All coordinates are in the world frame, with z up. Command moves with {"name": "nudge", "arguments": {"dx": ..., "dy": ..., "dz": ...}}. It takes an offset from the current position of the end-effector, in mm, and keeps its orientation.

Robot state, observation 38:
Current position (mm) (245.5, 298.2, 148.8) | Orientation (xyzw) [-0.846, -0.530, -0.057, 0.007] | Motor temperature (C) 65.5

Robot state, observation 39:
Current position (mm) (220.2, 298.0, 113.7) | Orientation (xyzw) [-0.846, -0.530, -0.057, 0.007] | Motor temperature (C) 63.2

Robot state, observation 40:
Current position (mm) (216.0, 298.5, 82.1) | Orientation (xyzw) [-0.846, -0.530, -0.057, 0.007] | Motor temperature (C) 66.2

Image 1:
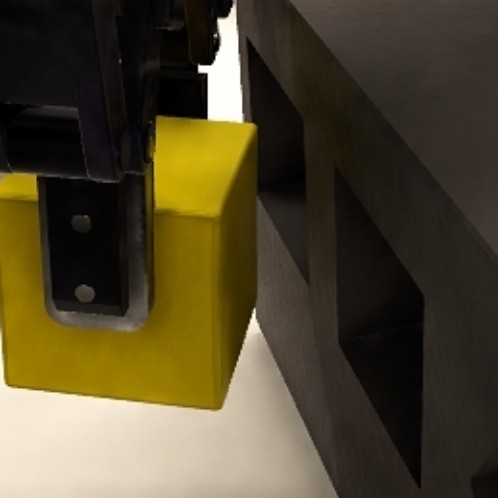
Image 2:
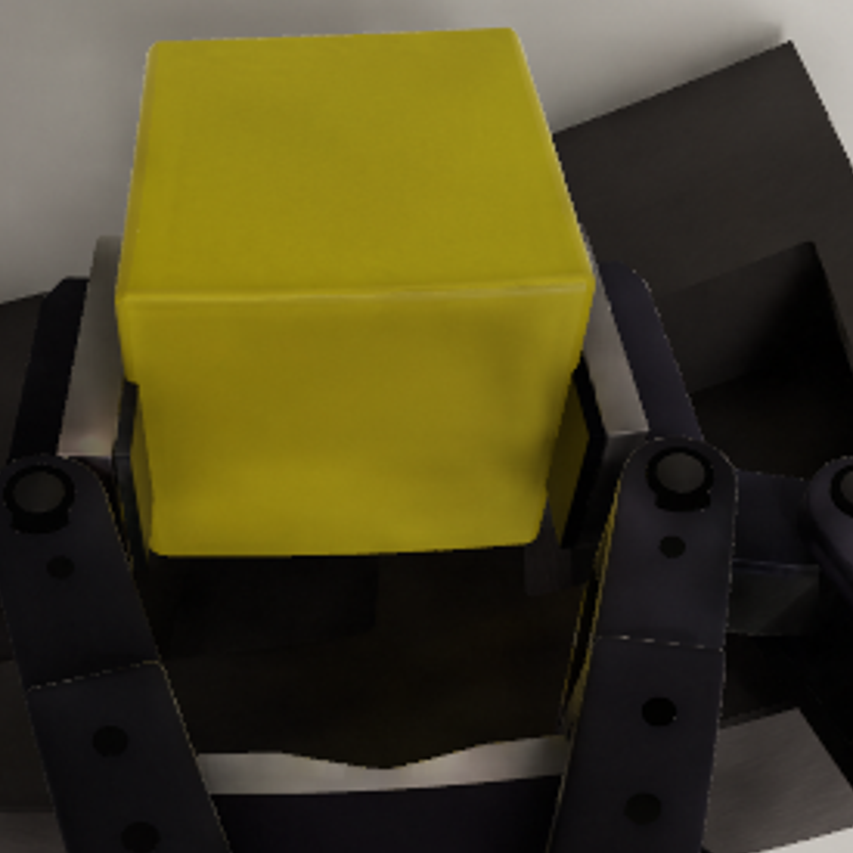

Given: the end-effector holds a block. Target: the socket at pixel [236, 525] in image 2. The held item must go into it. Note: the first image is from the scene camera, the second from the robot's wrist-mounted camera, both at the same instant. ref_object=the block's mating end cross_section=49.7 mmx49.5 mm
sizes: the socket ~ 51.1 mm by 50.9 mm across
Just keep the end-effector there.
{"name": "nudge", "arguments": {"dx": 0.0, "dy": 0.0, "dz": 0.0}}
